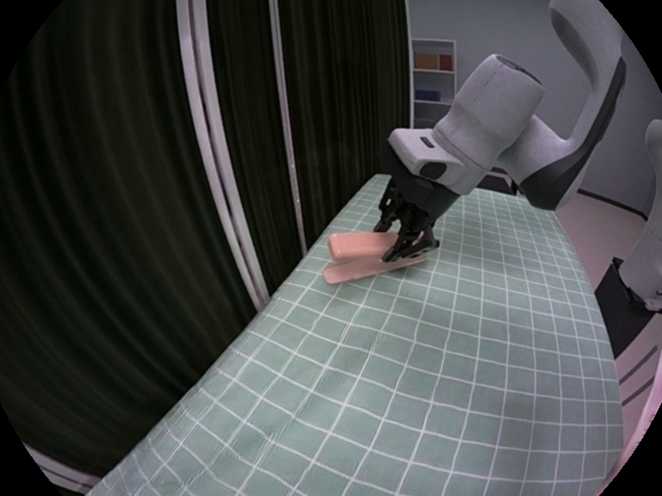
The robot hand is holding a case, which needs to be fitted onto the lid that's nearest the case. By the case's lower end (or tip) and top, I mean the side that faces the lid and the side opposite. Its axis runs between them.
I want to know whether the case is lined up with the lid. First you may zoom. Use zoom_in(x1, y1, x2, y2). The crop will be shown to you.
zoom_in(290, 150, 500, 360)
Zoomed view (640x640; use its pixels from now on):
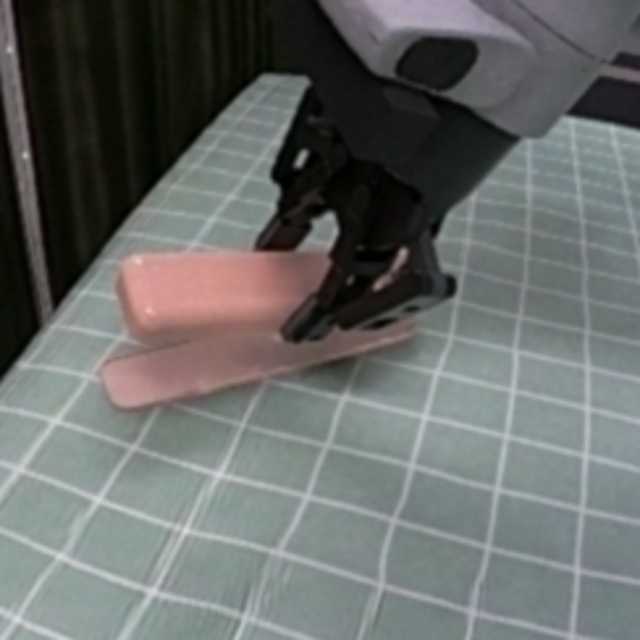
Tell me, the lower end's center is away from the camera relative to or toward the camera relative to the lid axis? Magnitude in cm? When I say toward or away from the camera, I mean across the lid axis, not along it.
Hard to tell from this view: probably between 1.1 cm toward and 0.1 cm toward. I'd look again from closer, or from another side.
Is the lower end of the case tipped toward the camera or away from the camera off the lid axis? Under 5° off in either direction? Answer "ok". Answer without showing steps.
away
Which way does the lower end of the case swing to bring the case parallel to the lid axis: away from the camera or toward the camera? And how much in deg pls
toward, 14°
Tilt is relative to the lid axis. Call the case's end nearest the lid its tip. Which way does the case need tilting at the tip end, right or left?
Right
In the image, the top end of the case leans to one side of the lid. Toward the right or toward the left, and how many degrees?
Toward the right, 23°
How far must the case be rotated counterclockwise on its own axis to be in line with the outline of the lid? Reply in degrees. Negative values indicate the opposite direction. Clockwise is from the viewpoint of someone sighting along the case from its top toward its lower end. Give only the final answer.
-1
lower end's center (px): (280, 300)
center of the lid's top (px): (263, 344)
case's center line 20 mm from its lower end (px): (295, 279)
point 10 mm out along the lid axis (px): (264, 330)
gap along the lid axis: 3.5 cm
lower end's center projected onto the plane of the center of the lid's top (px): (277, 348)
